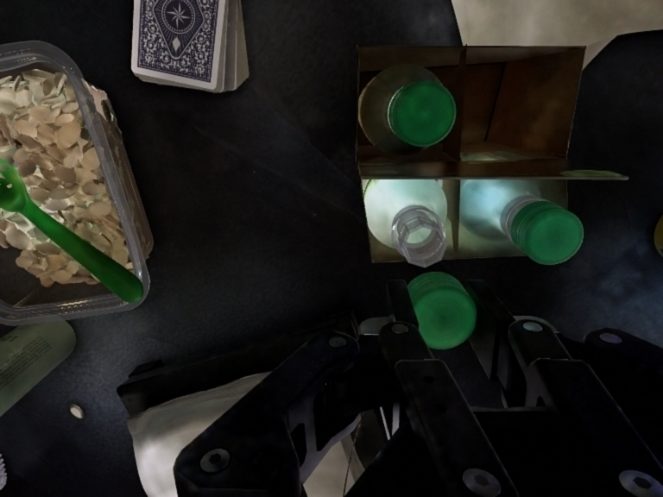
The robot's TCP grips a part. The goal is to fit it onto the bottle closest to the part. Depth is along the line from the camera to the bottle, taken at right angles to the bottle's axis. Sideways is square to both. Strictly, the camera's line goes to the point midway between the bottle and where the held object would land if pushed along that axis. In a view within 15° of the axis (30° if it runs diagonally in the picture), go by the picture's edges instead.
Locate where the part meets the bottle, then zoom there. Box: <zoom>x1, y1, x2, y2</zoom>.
<zoom>320, 170, 520, 370</zoom>
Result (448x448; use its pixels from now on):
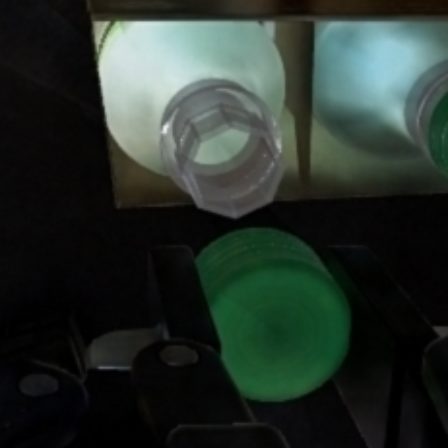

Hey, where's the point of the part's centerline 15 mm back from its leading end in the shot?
(271, 326)

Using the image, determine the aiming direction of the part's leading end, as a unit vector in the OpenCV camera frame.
[0.03, -0.25, 0.97]

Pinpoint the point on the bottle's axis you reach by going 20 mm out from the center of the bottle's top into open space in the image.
(253, 206)

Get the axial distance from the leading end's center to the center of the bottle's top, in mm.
24 mm

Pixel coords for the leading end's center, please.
(253, 292)

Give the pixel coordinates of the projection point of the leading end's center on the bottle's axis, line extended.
(257, 214)

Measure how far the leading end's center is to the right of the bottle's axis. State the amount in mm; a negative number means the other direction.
-6

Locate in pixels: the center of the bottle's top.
(234, 170)

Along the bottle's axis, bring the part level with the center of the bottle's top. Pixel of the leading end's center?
(231, 240)

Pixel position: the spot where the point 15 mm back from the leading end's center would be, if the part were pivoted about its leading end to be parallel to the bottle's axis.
(270, 332)

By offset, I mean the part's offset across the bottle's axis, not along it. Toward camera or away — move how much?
13 mm toward the camera.

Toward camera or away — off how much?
13 mm away from the camera.

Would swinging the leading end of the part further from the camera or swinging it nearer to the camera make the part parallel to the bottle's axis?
Nearer

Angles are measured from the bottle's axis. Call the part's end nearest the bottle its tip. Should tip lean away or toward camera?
toward
